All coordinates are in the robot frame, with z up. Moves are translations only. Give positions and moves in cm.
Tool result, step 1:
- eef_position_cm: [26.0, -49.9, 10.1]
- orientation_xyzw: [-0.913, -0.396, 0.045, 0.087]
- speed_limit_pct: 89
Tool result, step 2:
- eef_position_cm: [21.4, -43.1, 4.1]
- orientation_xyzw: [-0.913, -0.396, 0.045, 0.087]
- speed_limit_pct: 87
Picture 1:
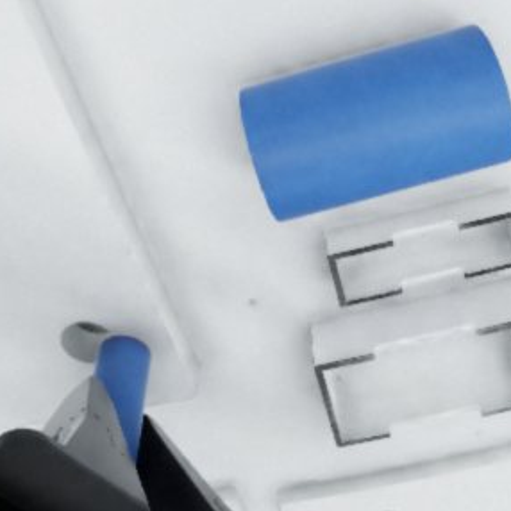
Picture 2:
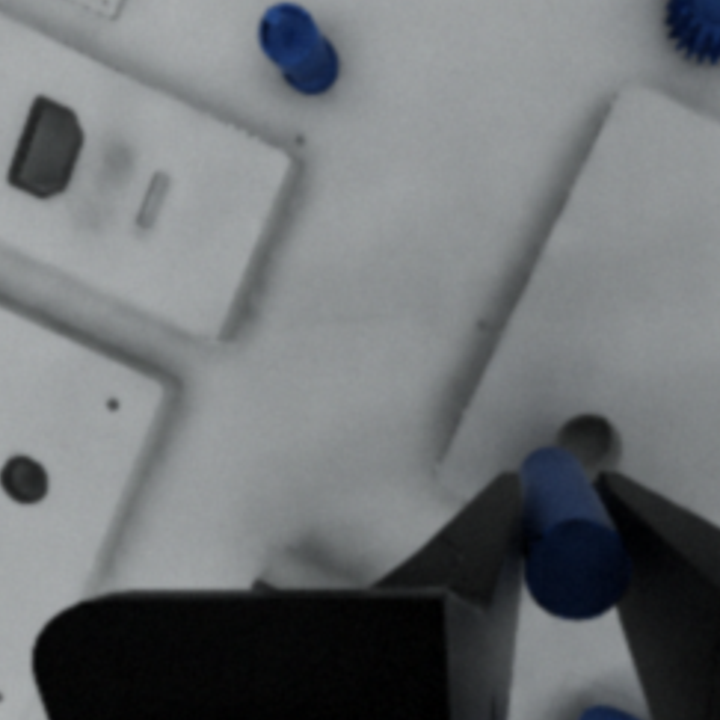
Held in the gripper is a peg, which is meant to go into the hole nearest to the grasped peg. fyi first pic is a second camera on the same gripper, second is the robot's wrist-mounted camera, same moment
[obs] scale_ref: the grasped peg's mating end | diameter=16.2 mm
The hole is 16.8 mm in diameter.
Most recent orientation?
[-0.913, -0.396, 0.045, 0.087]
